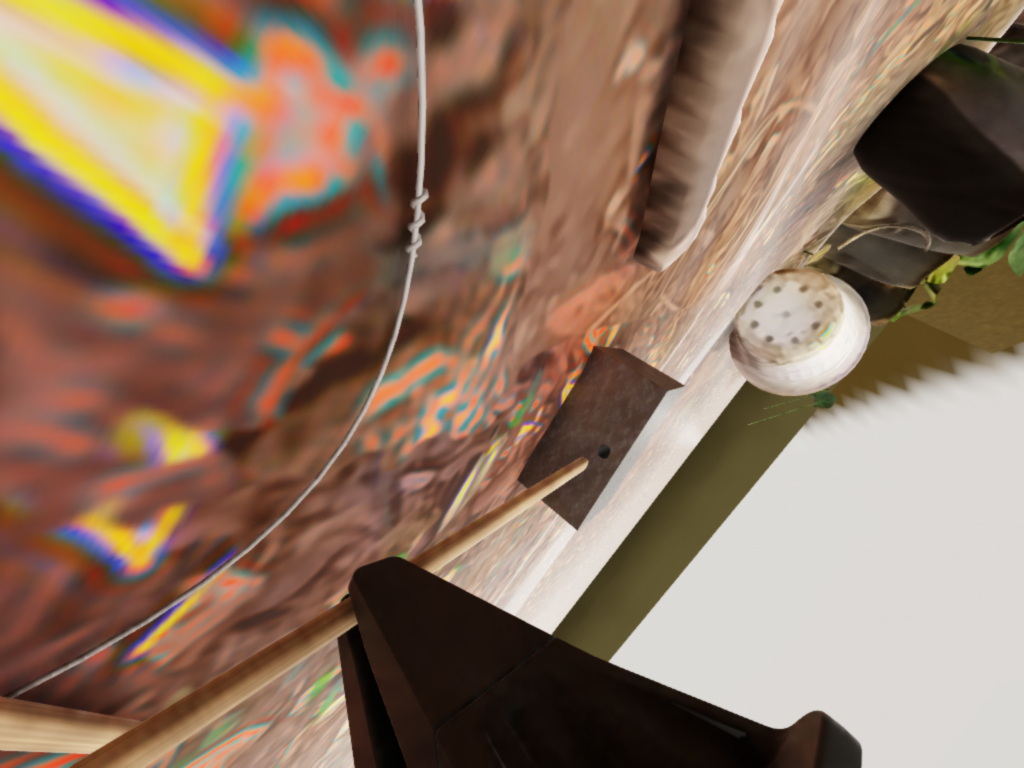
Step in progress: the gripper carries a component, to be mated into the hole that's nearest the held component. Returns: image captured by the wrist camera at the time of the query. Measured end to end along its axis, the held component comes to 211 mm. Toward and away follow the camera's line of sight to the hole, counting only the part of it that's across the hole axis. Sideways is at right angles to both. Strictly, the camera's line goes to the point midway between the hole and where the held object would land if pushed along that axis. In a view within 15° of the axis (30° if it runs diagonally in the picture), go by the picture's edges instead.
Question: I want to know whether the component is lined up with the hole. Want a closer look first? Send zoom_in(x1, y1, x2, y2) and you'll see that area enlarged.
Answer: zoom_in(530, 400, 630, 500)
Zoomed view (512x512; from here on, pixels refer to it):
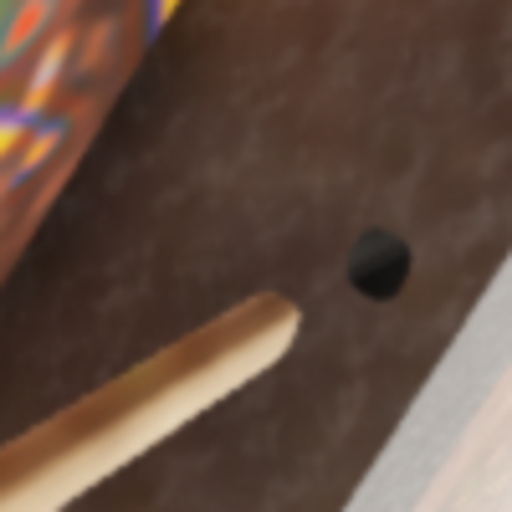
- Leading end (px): (275, 321)
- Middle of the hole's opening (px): (378, 264)
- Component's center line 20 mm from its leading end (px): (172, 387)
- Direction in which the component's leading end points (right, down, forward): [0.52, -0.09, 0.85]
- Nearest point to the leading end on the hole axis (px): (337, 286)
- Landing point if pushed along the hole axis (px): (318, 297)
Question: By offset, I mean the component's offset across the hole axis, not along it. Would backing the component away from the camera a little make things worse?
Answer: Yes
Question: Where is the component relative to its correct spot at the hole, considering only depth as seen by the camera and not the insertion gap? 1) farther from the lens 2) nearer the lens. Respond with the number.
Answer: 1
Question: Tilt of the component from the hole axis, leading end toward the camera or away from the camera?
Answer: Toward
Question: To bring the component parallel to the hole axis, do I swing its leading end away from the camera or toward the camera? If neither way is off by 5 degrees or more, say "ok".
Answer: ok
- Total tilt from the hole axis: 3 degrees
